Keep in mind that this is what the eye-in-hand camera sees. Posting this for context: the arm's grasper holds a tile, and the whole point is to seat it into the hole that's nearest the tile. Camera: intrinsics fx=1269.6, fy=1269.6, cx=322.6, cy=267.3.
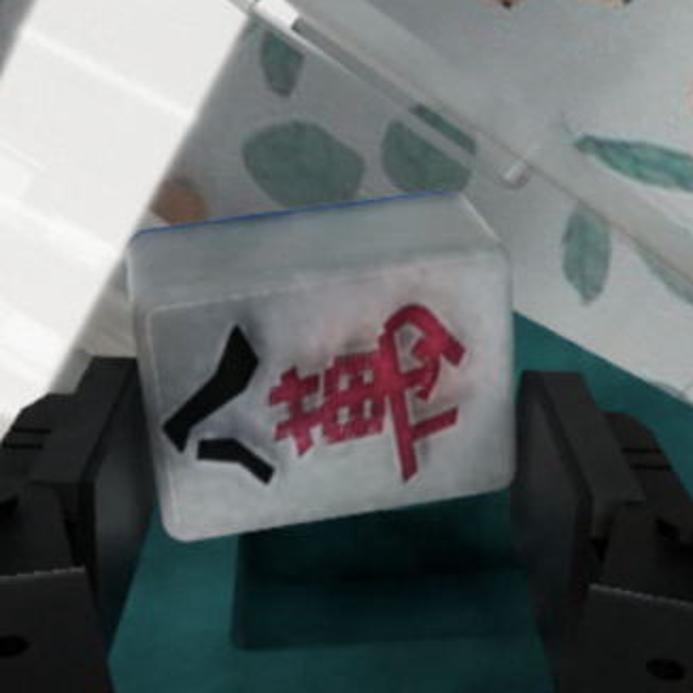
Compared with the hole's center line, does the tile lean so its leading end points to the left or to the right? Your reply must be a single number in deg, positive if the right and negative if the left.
0
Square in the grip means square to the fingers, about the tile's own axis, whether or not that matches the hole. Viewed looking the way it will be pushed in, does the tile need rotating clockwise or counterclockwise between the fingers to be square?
clockwise
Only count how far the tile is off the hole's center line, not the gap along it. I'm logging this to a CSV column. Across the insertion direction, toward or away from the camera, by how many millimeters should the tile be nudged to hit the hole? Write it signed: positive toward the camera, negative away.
3
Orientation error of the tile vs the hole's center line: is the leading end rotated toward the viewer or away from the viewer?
toward
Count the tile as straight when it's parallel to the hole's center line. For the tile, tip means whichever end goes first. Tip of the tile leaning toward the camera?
Yes
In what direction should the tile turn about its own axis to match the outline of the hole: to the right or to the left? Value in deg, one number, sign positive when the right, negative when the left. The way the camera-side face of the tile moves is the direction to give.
-9
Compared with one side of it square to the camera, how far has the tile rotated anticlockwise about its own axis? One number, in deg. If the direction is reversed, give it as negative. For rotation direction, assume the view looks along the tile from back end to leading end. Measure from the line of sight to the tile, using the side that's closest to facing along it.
+7
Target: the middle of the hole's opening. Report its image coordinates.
(419, 569)
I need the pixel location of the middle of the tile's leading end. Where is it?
(331, 475)
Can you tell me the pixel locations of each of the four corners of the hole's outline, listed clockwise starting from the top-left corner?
(240, 520), (586, 497), (628, 627), (228, 652)
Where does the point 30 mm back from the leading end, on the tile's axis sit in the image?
(312, 260)
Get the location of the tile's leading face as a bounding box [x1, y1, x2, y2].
[160, 410, 517, 551]
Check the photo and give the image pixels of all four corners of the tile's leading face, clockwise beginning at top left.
(160, 458), (470, 410), (517, 494), (169, 551)
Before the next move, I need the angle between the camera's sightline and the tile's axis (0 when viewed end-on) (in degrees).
58°
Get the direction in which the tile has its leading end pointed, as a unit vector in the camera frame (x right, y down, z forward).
[0.08, 0.92, 0.39]
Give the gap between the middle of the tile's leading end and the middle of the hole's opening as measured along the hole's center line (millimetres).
13 mm
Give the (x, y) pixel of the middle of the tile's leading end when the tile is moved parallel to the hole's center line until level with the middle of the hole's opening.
(338, 557)
